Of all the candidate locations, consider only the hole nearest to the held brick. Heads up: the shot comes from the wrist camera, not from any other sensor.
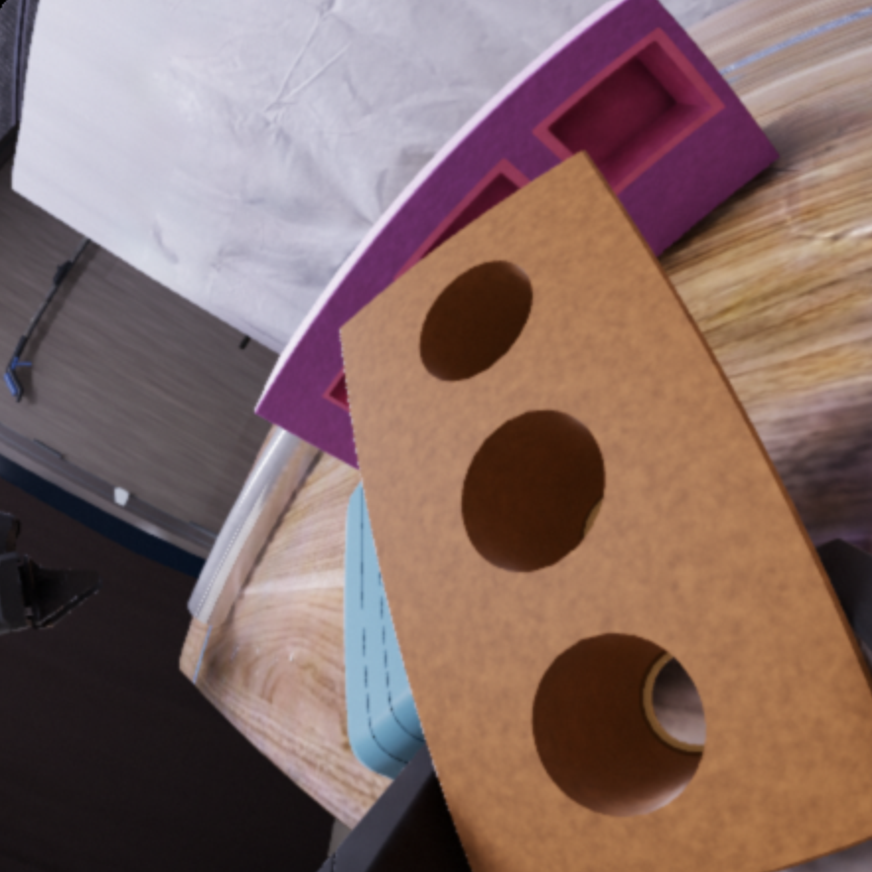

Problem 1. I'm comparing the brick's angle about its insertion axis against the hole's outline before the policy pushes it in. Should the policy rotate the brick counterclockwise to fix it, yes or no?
Yes.
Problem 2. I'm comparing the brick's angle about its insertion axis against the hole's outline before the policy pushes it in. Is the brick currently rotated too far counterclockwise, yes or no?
No.
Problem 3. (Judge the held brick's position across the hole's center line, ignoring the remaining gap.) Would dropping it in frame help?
Yes
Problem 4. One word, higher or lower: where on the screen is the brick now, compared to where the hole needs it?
higher
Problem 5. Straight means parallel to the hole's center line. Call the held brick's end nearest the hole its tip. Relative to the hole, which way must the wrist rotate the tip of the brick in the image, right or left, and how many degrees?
Right, 6 degrees
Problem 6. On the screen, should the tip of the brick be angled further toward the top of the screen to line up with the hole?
No
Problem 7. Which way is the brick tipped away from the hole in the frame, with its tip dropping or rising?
rising
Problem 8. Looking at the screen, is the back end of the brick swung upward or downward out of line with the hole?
downward
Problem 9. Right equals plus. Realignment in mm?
2 mm
